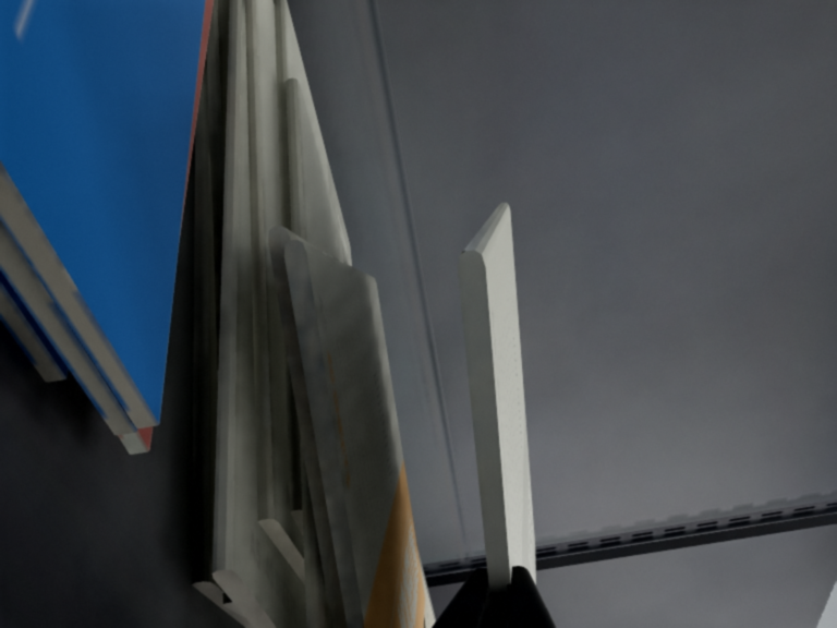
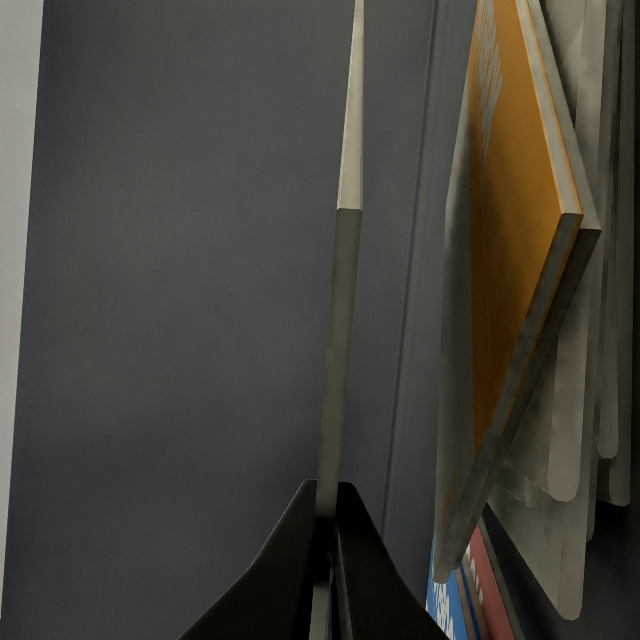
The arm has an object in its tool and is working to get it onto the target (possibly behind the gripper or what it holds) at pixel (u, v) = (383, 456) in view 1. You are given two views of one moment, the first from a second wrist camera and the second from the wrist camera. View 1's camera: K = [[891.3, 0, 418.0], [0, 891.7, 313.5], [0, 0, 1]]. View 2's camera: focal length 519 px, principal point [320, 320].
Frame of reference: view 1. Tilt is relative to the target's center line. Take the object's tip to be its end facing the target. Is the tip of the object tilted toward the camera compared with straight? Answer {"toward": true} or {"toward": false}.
{"toward": false}
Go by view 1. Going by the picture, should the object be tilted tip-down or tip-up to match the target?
tip-down
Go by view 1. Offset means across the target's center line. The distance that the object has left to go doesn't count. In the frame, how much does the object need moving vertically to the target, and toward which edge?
7.4 mm, toward the top edge
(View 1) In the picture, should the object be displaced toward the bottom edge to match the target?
No
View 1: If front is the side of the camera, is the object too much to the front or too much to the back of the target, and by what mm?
Too much to the front, 24.1 mm.
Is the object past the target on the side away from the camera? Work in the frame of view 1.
No
